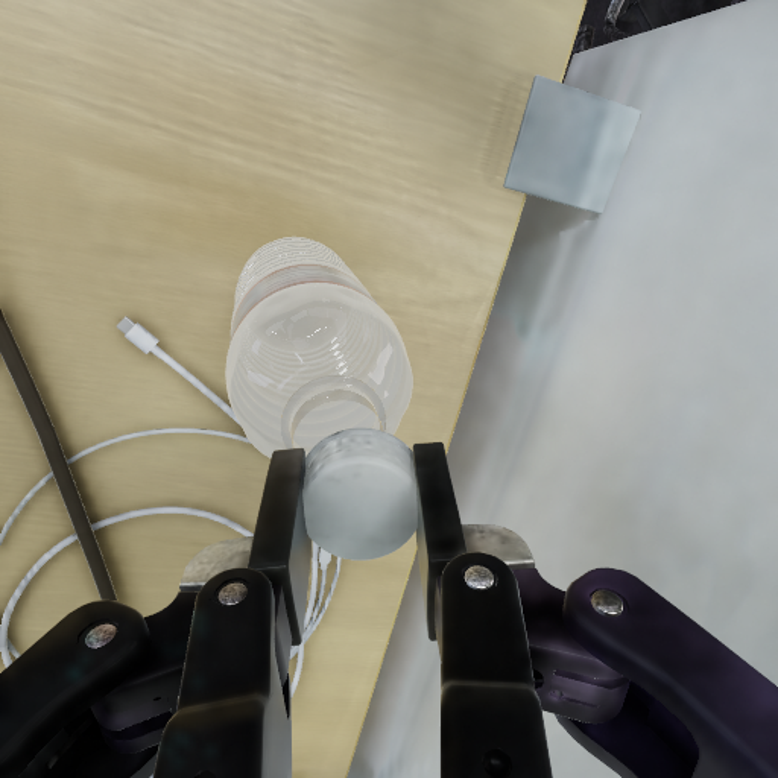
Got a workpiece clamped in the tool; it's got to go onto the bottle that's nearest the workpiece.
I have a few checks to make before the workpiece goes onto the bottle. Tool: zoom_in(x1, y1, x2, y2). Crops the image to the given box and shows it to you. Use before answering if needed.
zoom_in(240, 360, 460, 580)
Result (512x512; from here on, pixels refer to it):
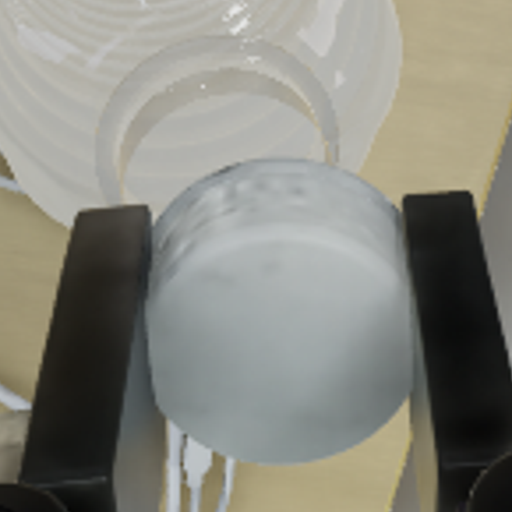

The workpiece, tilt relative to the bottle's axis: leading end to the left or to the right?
Right

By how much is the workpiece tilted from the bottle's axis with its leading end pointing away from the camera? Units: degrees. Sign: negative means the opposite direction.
2

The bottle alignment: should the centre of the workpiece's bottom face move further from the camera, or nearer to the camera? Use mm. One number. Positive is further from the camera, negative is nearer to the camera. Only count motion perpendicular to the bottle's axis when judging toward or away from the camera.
1.2

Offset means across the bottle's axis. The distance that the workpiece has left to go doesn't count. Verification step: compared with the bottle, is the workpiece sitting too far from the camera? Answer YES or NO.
NO

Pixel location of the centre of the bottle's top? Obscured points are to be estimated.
[222, 164]

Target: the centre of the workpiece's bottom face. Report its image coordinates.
[281, 284]

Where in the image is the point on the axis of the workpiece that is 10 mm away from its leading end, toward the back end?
[281, 341]

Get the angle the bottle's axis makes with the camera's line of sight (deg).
27°

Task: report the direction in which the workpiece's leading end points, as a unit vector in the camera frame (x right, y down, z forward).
[-0.05, -0.38, 0.92]

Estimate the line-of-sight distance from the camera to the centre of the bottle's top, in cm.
16.4 cm

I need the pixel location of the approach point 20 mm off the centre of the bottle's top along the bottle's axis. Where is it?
[245, 244]

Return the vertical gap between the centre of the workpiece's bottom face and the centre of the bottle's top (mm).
31.7 mm

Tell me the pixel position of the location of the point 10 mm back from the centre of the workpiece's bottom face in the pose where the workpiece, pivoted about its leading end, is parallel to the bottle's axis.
[299, 340]

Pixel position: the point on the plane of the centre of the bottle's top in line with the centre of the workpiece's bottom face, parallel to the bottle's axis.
[237, 150]
